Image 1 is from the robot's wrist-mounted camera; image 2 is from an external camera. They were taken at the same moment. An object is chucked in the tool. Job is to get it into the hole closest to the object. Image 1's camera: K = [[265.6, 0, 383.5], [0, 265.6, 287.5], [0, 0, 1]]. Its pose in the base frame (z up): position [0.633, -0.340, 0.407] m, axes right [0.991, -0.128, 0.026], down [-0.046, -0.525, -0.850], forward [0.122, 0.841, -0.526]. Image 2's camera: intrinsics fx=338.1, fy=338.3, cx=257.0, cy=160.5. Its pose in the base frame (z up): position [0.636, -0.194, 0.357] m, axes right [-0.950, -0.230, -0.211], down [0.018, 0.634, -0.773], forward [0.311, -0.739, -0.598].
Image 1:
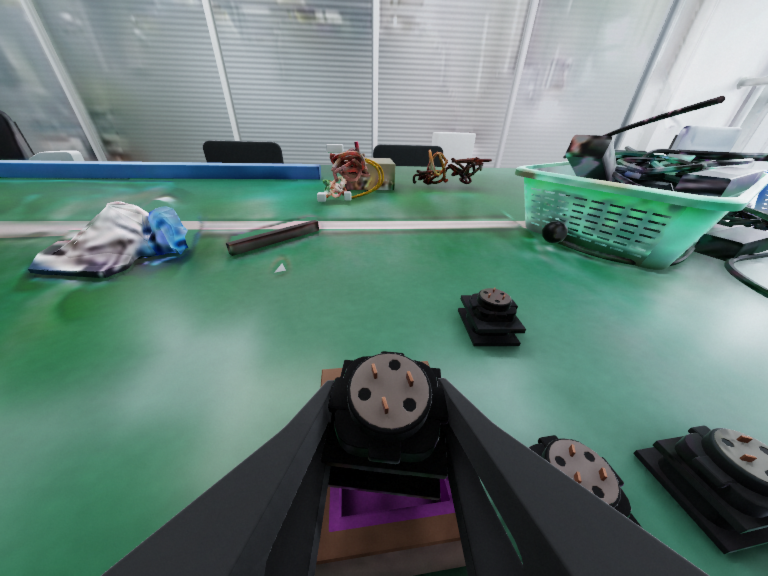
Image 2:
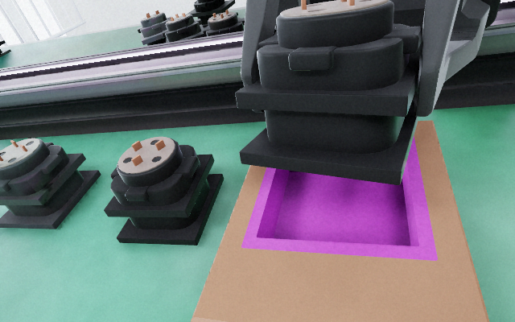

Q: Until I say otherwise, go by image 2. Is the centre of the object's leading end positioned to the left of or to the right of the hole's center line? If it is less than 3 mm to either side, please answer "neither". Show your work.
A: Bottom at (336, 136), hole at (336, 183)
Gap along the axis ≈ 17.4 mm
Pushed straight in, it lands at (340, 180)
Its miss has a component of 4.1 px to the right
Scale that way ≈ 3.15 px/mm
Offset = 4.1 / 3.15 = 1.3 mm
Answer: neither
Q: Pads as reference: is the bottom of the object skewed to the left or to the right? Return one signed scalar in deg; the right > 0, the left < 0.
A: 1
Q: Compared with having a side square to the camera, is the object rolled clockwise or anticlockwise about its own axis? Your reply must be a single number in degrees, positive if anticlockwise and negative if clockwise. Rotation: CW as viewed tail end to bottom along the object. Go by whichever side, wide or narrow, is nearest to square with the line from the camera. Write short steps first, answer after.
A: Across its bottom, its midline runs from (274, 131) to (412, 142)
Square to the camera, that would run from (268, 139) to (411, 133)
So it's rolled about 17° clockwise
Answer: -17
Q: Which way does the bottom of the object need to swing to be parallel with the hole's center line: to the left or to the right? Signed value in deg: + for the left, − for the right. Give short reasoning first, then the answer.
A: Bottom at (336, 136)
30 mm back along its center line: (333, 29)
If it were straight, that would be at (327, 35)
The difference has a component of 6.3 px to the right
At about 4.15 px/mm, that's 6.3 / 4.15 = 1.5 mm
Its tail end leans asin(1.5 / 30) = 3° that way, so its bottom points to the left
Answer: -3
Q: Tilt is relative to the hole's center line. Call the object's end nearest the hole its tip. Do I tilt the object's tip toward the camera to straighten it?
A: No.
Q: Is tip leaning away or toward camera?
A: toward
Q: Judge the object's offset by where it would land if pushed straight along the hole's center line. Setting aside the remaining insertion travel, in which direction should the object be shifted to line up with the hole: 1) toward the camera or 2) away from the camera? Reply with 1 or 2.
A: 1
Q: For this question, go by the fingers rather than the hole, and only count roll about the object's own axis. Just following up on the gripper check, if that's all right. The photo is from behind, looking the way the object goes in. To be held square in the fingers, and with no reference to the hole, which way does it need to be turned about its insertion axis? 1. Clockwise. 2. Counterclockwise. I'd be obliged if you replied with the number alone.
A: 2
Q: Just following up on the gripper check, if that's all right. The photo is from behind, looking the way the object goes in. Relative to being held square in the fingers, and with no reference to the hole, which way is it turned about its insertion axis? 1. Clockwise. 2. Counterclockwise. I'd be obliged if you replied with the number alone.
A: 1
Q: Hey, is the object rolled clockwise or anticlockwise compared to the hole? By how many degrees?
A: Clockwise, 13°
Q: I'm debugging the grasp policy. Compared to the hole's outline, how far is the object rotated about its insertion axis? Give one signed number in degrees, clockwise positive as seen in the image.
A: 13°
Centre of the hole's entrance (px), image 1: (387, 446)
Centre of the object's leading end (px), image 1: (386, 428)
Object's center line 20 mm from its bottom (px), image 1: (388, 407)
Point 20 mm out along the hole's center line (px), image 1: (389, 421)
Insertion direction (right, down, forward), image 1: [-0.03, 0.85, 0.53]
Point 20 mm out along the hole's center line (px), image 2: (331, 132)
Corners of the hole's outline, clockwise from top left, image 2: (283, 143), (403, 138), (419, 246), (255, 237)
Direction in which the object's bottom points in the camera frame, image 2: [0.14, 0.87, 0.47]
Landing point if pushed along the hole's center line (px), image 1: (385, 450)
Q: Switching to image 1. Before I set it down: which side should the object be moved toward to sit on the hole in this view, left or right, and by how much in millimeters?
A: Right, 0.8 millimeters
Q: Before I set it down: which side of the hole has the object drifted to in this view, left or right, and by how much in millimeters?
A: Left, 0.8 millimeters
